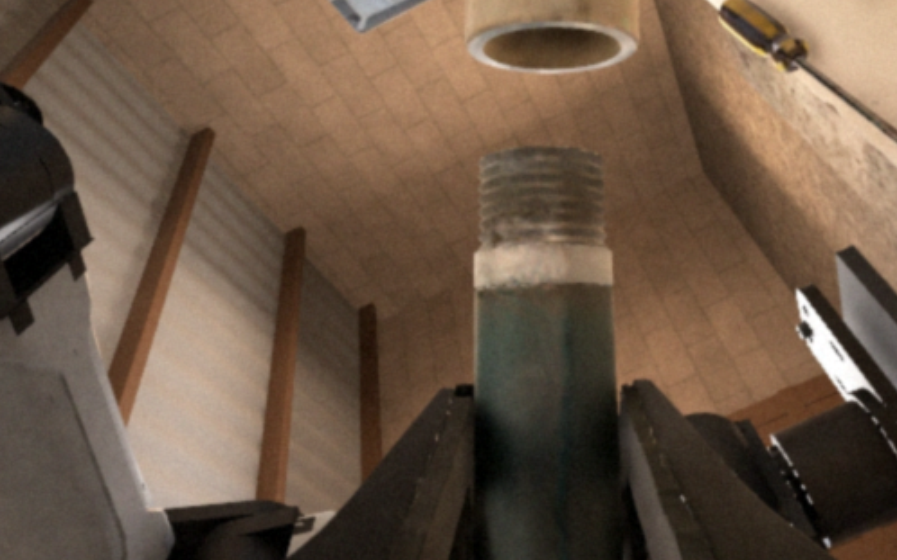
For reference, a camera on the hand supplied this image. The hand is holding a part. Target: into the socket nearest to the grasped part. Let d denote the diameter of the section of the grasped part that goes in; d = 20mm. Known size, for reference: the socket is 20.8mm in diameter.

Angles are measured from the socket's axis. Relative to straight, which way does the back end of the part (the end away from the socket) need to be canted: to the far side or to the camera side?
Far side

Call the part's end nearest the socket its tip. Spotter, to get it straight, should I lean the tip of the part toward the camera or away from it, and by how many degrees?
Toward the camera, 6.9°

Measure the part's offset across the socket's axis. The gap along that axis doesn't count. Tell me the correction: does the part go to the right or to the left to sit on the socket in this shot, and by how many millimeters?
To the right, 1.8 millimeters

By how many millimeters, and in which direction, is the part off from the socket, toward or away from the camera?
1.6 mm away from the camera

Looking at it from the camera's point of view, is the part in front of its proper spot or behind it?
behind
